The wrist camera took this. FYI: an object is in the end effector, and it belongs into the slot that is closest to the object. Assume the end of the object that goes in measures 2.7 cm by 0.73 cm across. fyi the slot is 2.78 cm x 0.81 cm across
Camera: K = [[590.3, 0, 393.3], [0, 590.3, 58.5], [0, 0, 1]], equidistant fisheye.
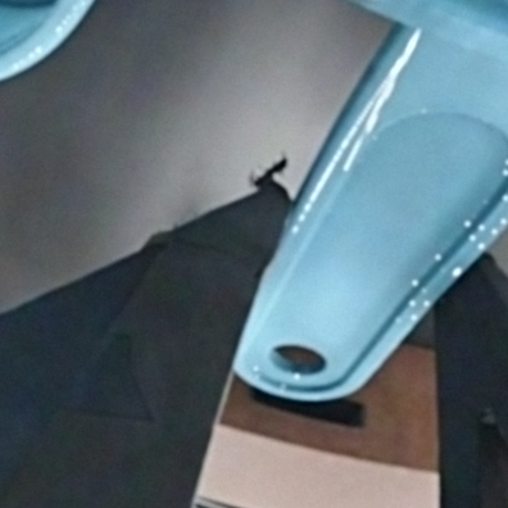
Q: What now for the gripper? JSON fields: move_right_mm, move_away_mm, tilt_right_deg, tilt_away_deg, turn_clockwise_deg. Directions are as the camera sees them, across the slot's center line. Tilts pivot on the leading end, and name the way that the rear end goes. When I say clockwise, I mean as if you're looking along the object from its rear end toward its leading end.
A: {"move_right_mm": 8.7, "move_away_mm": 14.8, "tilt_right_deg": -6, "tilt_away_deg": 4, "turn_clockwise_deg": 0}
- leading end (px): (276, 381)
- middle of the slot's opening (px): (308, 403)
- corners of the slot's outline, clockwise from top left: (257, 375), (362, 403), (361, 429), (251, 401)
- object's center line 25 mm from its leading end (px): (319, 324)
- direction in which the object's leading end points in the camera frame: [-0.44, 0.77, 0.46]
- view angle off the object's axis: 30.0°
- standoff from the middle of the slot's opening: 24 mm
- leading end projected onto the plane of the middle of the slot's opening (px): (251, 429)
